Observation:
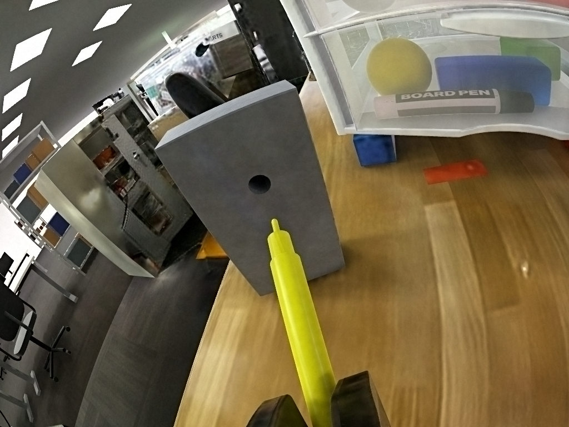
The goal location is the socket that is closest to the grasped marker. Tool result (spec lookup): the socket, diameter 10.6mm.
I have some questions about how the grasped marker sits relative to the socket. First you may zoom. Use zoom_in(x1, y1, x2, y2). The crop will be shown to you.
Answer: zoom_in(170, 140, 340, 310)
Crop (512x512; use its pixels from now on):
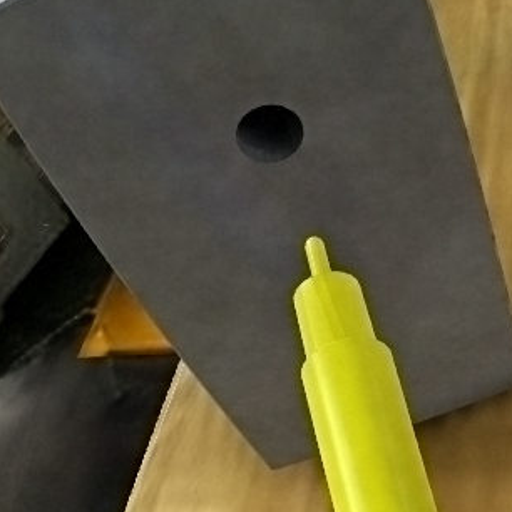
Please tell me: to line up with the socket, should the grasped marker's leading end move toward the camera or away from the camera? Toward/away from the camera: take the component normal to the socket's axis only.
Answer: Toward
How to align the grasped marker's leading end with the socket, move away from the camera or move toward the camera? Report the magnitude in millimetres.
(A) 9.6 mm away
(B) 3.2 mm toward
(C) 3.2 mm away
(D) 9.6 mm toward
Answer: B
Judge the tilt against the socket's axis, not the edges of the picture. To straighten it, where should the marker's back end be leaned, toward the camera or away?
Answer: It should be leaned toward the camera.
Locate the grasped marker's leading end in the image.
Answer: (312, 239)
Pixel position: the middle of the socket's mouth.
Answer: (269, 134)
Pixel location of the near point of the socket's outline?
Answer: (263, 105)
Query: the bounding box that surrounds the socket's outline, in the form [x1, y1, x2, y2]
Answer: [235, 104, 303, 163]
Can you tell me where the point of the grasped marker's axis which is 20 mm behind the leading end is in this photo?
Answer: (344, 361)
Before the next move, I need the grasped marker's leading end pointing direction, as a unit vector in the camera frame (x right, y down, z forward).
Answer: [-0.21, -0.69, 0.69]
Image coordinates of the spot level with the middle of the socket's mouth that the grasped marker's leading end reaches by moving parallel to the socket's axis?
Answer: (292, 147)
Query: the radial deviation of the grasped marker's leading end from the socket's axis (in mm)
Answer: 4.5
